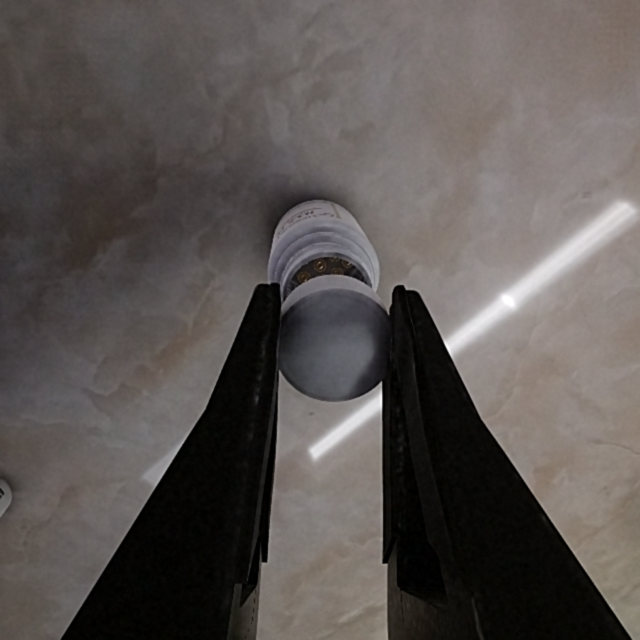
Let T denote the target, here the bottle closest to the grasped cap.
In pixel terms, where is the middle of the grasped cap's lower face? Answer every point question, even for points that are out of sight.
x=332, y=329
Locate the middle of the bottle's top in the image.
x=327, y=297
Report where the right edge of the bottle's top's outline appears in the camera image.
x=373, y=288
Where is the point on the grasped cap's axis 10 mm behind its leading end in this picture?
x=334, y=344
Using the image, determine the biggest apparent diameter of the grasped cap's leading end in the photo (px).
112
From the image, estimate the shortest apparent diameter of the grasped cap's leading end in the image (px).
104
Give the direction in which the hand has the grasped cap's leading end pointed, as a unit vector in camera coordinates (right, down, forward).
[-0.02, -0.33, 0.94]
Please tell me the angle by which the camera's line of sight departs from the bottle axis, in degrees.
21
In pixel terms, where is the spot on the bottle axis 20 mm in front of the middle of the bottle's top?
x=334, y=328
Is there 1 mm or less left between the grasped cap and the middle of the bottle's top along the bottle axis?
No
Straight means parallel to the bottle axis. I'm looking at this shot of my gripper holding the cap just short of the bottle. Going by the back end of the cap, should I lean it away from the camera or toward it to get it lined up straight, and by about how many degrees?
Away from the camera, 5°
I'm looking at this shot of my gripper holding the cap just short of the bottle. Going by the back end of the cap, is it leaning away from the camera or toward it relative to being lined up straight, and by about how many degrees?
Toward the camera, 5°
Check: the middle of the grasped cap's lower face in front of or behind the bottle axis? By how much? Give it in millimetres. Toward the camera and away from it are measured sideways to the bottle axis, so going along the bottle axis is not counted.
6.0 mm behind
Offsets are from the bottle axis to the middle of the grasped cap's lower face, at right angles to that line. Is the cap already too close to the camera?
No
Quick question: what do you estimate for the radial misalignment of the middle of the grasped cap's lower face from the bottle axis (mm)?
6.0
